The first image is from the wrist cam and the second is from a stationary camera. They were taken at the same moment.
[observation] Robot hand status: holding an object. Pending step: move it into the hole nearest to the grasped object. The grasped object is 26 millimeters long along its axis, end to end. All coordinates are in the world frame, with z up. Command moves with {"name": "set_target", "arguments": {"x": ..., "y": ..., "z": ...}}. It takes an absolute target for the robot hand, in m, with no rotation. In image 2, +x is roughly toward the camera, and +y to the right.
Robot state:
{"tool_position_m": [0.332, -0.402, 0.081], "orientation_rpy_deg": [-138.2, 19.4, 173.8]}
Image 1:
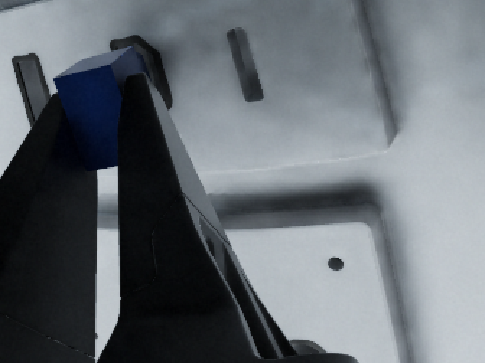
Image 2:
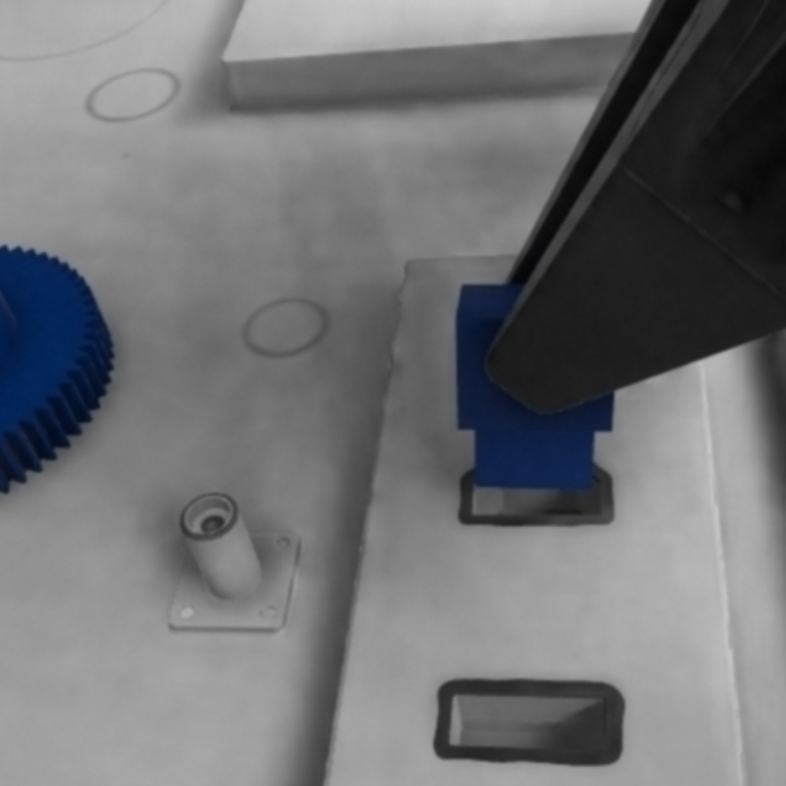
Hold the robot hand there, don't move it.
{"name": "set_target", "arguments": {"x": 0.332, "y": -0.402, "z": 0.081}}
